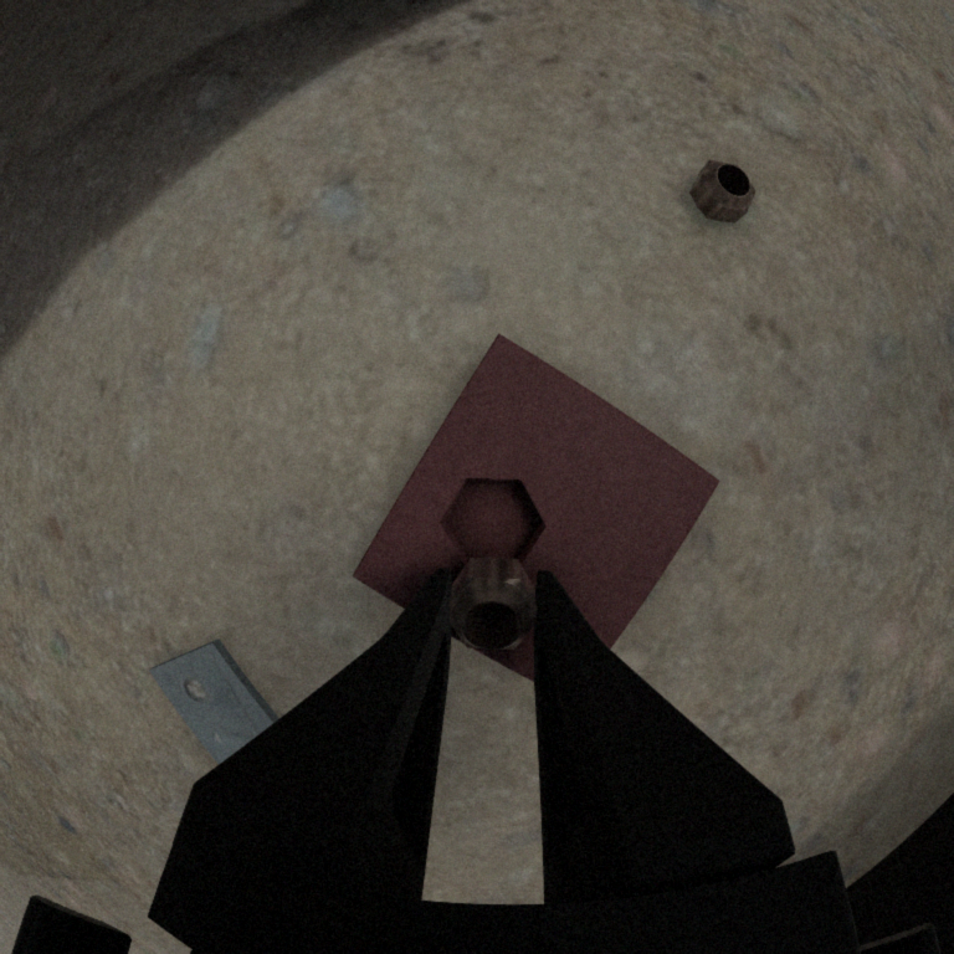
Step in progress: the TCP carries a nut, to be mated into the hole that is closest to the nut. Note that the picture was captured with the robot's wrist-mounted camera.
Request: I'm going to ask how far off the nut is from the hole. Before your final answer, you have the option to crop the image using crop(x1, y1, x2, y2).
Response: crop(420, 440, 700, 720)
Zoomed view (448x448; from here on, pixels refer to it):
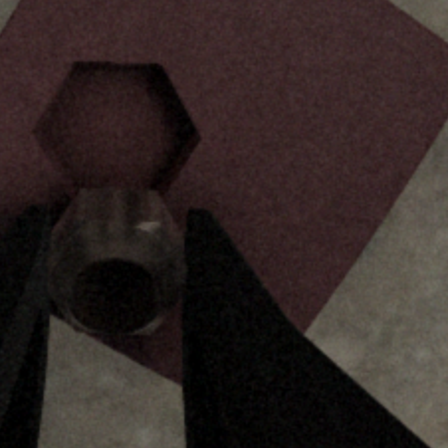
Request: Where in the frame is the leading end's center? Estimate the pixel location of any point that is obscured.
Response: [116, 240]
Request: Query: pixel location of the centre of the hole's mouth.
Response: [116, 135]
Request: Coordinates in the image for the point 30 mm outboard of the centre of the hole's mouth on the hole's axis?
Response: [117, 180]
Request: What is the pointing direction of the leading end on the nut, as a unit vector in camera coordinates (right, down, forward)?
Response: [0.04, -0.29, 0.96]
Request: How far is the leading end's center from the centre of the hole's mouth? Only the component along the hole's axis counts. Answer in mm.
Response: Can't tell exactly from nearly end-on: roughly 5 to 19 mm. A side view would settle it.
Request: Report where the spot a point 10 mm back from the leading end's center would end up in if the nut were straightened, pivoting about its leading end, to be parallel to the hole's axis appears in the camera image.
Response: [116, 262]
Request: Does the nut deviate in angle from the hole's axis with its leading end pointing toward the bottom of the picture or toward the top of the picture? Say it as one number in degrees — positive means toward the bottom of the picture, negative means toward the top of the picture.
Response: -12
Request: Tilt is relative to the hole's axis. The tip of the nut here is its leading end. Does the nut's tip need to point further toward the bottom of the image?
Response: Yes
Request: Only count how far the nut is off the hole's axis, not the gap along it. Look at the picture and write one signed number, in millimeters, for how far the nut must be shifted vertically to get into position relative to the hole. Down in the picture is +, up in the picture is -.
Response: -14.9 mm
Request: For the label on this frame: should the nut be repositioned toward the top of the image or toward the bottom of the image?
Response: Top
